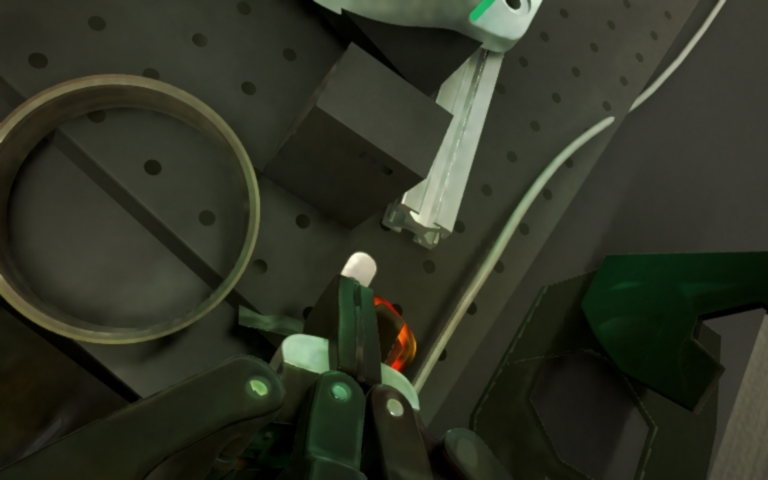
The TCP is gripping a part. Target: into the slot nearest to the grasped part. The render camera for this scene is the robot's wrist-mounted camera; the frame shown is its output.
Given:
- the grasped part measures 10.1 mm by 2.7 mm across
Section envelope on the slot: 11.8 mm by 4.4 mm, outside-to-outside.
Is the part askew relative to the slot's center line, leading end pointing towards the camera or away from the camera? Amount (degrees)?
towards, 9°
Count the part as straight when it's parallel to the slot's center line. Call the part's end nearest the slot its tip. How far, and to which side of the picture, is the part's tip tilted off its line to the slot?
5° to the right
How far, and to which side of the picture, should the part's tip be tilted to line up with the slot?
5° to the left
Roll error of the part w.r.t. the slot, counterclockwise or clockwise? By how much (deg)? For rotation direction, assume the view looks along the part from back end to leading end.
counterclockwise, 5°
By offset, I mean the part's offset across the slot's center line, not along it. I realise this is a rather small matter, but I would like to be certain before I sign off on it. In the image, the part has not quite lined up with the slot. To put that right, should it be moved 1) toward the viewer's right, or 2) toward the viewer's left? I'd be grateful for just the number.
2
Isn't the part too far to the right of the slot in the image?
Yes
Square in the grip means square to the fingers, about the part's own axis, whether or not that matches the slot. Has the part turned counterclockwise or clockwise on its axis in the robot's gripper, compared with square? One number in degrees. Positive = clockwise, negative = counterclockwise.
-8
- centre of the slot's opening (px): [376, 163]
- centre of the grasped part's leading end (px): [367, 254]
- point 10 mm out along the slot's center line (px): [364, 188]
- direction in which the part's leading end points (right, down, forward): [0.47, -0.83, 0.30]
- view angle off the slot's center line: 57°
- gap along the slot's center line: 30 mm
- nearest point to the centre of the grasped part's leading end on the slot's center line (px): [338, 240]
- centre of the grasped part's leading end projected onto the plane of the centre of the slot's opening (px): [403, 177]
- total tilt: 10°
